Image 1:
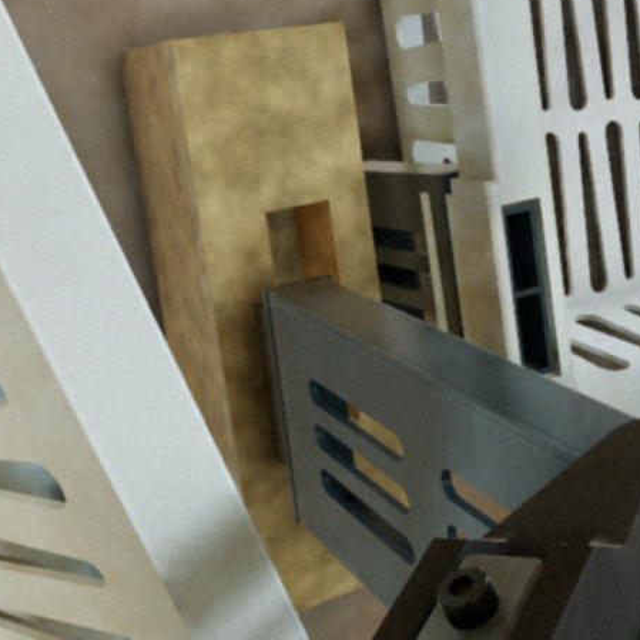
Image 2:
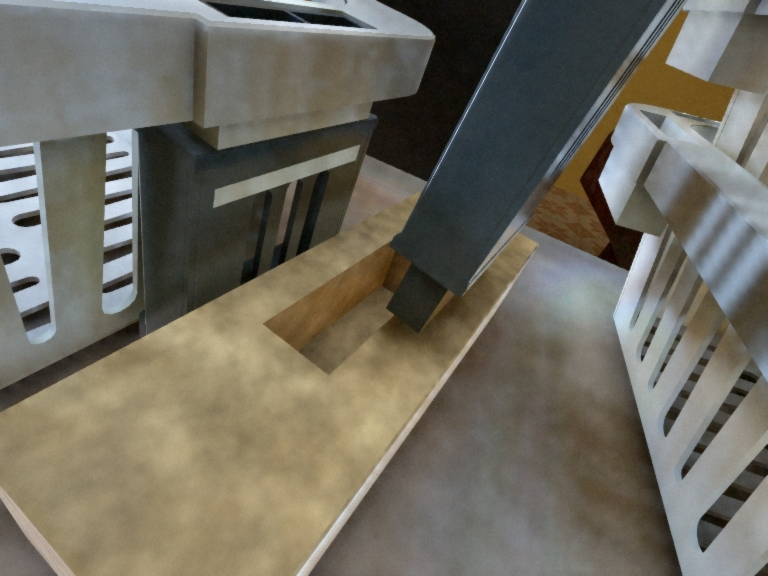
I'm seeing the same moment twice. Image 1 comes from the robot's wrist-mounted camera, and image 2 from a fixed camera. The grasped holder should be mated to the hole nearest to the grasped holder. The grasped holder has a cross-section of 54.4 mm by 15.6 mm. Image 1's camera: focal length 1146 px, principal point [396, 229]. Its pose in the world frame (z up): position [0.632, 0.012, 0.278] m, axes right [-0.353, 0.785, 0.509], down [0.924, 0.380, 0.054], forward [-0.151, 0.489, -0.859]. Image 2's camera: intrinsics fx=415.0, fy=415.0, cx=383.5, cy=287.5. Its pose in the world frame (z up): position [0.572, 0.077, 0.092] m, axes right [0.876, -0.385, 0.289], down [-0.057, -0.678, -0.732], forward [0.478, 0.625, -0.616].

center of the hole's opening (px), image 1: [313, 318]
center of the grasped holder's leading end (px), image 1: [281, 377]
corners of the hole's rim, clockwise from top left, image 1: [264, 212], [328, 199], [359, 419], [298, 438]
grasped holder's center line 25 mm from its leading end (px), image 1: [322, 406]
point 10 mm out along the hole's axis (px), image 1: [332, 324]
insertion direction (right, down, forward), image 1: [-0.51, -0.05, 0.86]
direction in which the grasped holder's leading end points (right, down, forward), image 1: [-0.45, -0.14, 0.88]
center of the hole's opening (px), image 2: [373, 288]
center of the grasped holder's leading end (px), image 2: [436, 287]
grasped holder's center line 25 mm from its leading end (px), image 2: [490, 205]
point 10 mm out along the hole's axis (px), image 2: [385, 255]
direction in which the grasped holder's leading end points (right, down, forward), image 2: [-0.39, 0.72, 0.58]
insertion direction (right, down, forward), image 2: [-0.29, 0.73, 0.62]
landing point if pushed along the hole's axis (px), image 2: [433, 293]
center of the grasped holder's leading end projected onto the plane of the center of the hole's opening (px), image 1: [278, 375]
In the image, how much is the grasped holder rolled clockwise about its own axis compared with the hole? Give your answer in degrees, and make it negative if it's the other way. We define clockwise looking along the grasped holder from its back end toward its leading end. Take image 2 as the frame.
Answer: -1
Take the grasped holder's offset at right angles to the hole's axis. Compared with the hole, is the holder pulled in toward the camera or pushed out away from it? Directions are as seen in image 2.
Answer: Pushed out
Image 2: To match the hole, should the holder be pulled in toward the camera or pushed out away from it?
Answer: Pulled in
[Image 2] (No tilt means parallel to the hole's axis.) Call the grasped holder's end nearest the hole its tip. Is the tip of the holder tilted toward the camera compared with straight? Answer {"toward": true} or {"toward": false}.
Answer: {"toward": true}
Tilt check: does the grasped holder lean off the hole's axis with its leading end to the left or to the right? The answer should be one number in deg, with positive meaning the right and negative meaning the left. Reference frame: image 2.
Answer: -6
